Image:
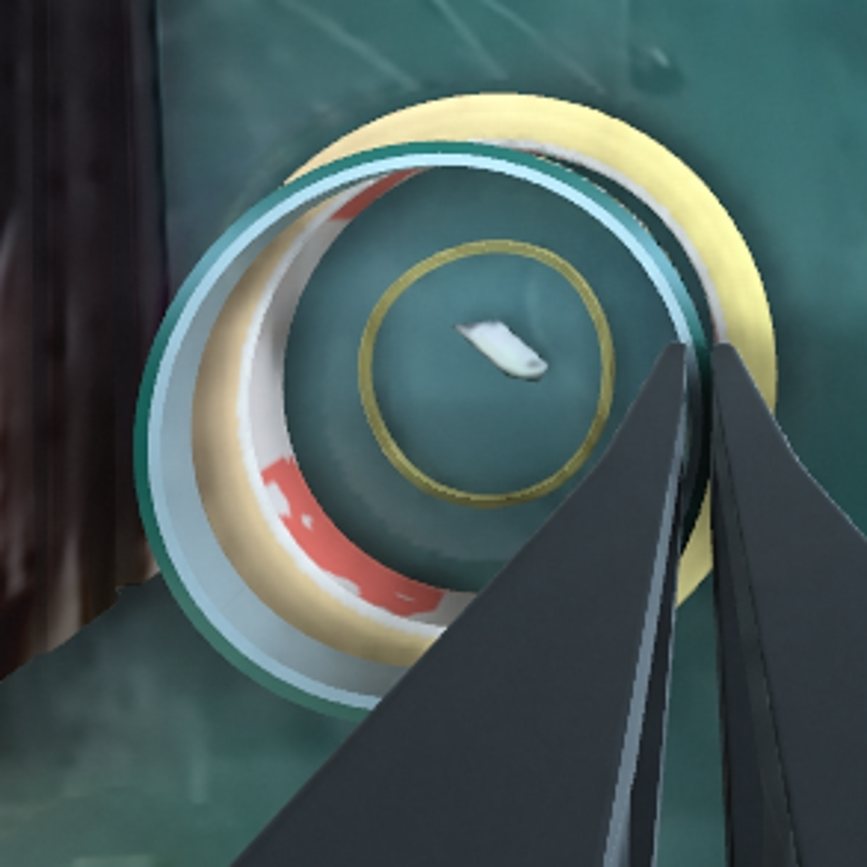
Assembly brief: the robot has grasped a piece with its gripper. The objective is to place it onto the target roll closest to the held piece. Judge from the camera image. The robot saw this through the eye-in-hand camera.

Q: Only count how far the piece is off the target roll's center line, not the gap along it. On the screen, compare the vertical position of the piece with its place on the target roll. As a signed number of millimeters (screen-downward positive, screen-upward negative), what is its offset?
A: +3 mm
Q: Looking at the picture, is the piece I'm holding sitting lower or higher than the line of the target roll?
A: lower
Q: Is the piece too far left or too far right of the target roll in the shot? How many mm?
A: Left, 6 mm
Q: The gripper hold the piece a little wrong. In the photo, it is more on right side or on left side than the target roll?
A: Left side
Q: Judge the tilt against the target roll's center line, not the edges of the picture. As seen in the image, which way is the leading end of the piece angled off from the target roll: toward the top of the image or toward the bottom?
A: top
